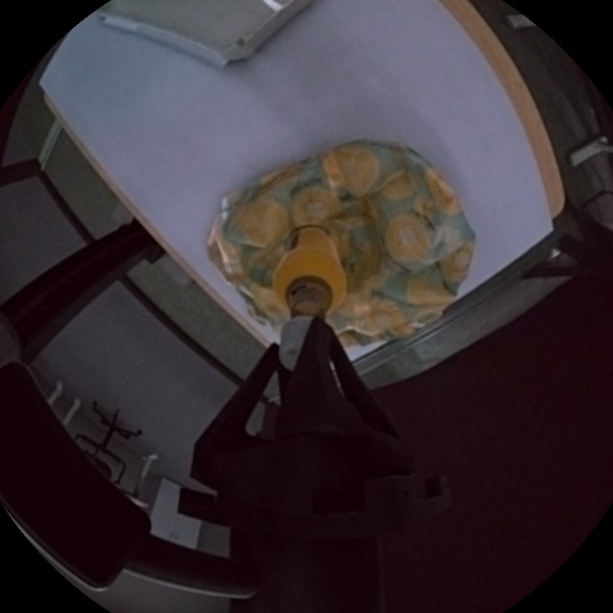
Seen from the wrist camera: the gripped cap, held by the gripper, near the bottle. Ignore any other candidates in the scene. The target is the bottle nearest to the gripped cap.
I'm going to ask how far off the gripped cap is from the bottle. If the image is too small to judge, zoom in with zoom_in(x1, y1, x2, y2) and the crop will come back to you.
zoom_in(260, 290, 360, 390)
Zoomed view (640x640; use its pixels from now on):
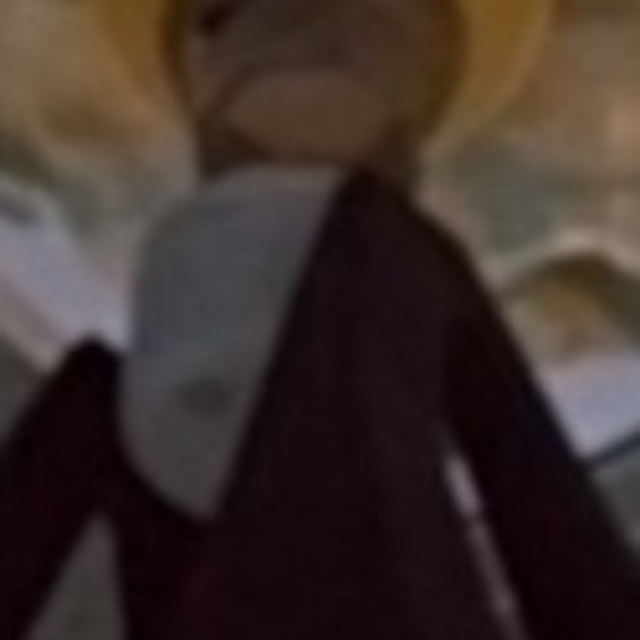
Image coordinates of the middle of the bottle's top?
(308, 157)
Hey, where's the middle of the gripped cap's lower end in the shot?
(297, 284)
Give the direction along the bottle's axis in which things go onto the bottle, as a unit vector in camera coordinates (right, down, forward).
[0.03, -0.53, 0.85]
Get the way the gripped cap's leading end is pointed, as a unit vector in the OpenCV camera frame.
[0.03, -0.65, 0.76]
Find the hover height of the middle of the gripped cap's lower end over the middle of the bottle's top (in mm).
21.1 mm
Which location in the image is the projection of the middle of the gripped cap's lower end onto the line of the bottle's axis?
(301, 281)
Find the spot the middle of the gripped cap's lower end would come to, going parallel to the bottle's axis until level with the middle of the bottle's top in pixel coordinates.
(304, 159)
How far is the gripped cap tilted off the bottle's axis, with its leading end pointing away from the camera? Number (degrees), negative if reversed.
-8
